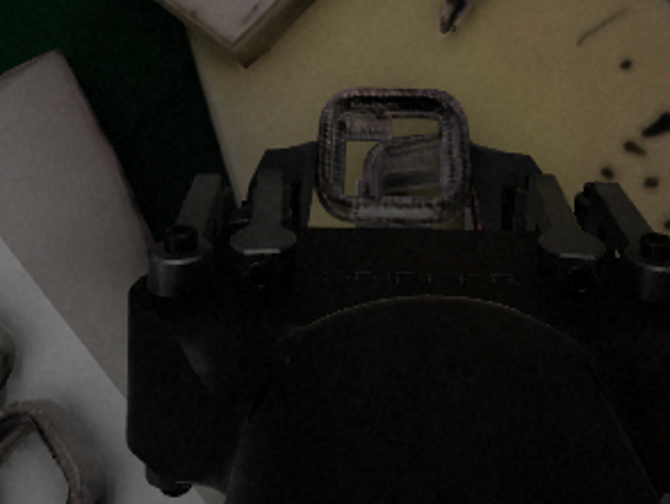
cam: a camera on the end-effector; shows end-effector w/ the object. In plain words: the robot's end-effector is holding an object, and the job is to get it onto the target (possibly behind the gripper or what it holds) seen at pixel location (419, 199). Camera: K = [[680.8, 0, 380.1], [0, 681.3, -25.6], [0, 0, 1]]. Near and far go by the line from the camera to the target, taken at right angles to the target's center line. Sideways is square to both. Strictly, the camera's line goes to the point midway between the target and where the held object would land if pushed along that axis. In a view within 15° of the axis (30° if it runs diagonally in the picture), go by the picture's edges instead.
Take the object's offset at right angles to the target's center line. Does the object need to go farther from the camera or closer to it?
Closer to the camera, by 11.5 mm.
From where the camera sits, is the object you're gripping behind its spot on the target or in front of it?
Behind
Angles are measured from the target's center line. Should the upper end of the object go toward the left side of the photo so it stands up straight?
Yes
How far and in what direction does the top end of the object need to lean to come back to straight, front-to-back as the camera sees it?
8.4° away from the camera
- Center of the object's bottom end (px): (393, 159)
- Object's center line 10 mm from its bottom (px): (394, 146)
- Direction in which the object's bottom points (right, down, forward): [-0.03, 0.64, 0.77]
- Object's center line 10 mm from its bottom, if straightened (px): (385, 146)
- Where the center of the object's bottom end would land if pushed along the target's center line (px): (400, 173)
